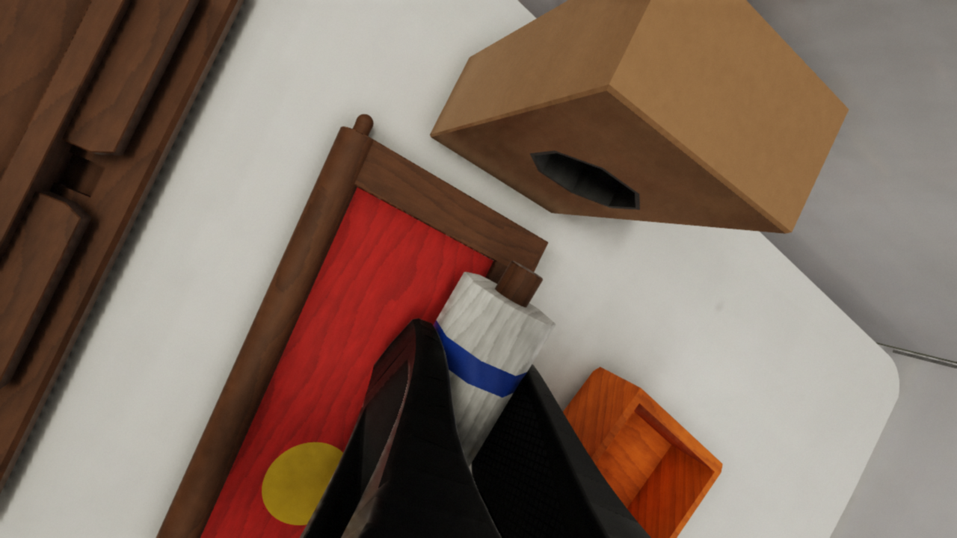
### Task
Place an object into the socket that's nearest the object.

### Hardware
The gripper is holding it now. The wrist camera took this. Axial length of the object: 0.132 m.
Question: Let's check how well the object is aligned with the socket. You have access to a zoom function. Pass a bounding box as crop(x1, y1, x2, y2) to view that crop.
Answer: crop(290, 0, 760, 470)
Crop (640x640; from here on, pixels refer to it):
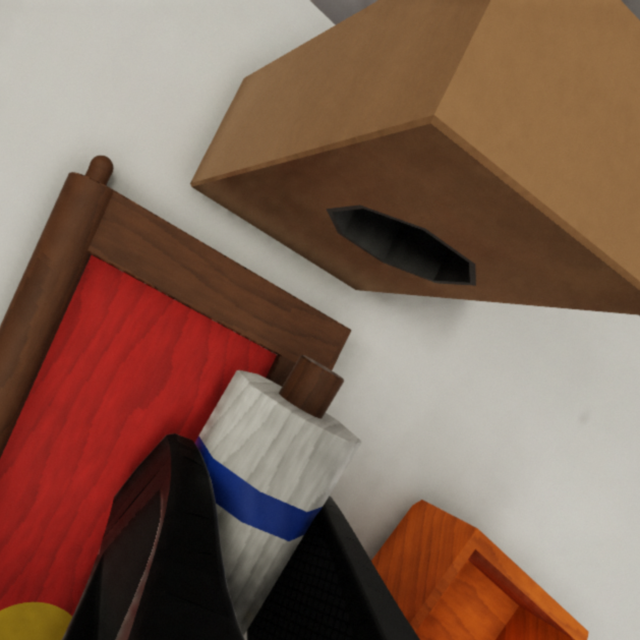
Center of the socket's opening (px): [401, 247]
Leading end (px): [323, 367]
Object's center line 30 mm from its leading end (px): [238, 508]
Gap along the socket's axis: 26.6 mm
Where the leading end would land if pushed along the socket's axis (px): [388, 234]

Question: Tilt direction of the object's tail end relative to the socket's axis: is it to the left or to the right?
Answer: Left

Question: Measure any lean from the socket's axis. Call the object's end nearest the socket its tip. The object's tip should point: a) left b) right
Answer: a

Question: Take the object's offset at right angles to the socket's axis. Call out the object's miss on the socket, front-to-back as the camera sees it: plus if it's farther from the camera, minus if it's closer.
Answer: -3.7 mm

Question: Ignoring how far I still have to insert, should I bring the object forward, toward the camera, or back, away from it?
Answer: I should bring it back.

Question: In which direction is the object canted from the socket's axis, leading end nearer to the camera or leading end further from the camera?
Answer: Nearer

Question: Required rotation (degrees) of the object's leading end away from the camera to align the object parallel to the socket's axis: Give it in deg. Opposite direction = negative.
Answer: +9
